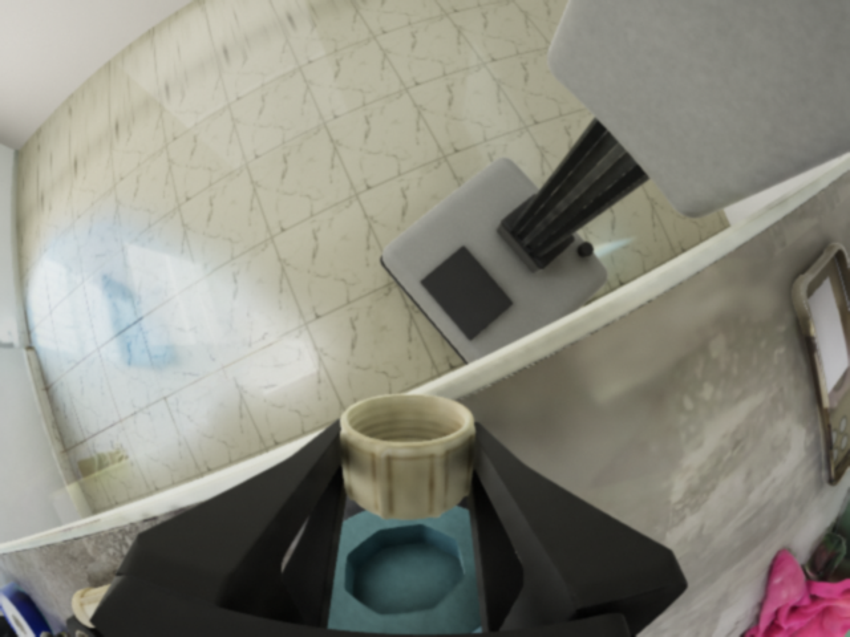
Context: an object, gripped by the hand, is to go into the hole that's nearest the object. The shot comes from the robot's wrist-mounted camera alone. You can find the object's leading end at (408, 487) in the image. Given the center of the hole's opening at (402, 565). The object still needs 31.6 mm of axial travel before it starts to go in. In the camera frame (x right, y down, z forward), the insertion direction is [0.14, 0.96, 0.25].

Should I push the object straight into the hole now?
No. Tilt the object's back end 9.2 deg left and 4.2 deg towards the camera, pivoting on its leading end. Move the object 8.0 mm left and 4.6 mm towards the camera. Then push it straight in.
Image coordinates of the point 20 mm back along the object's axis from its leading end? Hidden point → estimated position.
(407, 430)
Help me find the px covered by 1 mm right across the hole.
2.9
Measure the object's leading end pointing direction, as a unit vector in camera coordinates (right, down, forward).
[0.00, 0.99, 0.15]
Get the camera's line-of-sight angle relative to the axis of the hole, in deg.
39.8 deg
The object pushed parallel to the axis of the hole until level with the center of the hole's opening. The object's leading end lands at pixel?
(422, 551)
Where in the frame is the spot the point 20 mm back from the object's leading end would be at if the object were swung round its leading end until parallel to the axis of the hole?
(396, 434)
